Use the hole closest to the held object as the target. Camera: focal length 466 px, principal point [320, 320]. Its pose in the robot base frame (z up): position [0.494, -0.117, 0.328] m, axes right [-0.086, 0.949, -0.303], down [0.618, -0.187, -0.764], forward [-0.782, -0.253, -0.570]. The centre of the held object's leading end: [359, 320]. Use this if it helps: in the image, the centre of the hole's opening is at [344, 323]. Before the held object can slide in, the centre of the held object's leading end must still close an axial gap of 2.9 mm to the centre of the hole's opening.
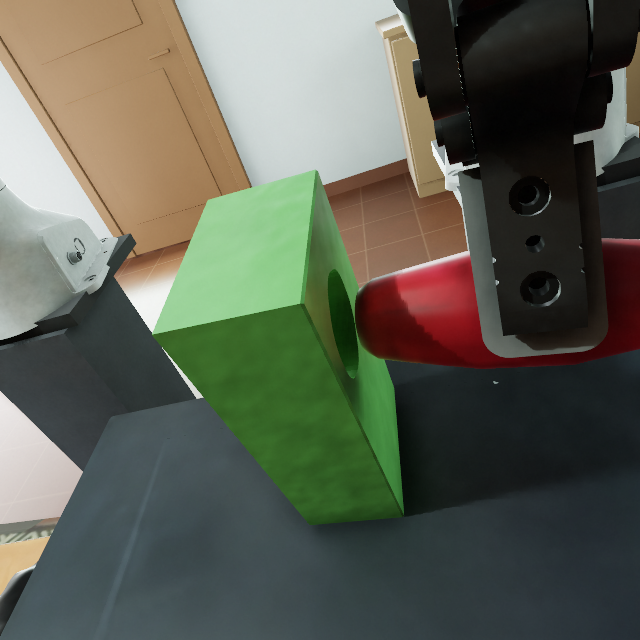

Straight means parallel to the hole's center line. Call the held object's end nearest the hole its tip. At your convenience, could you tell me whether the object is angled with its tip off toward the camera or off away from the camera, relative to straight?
Away
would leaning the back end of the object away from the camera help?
yes
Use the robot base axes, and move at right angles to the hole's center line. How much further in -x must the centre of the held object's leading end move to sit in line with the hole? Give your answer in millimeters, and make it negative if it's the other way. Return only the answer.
-4.9
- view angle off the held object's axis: 73 degrees
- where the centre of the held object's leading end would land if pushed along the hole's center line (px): [349, 322]
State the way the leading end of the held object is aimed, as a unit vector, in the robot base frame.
[-0.15, -0.99, 0.00]
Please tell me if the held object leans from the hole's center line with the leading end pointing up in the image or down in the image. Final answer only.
up
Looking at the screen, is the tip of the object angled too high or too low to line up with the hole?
Too high
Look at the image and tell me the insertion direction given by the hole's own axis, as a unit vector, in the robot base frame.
[0.00, -1.00, 0.00]
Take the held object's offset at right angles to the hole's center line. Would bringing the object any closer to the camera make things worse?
No
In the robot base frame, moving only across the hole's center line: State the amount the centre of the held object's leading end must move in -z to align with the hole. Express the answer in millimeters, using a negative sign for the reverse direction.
-3.7
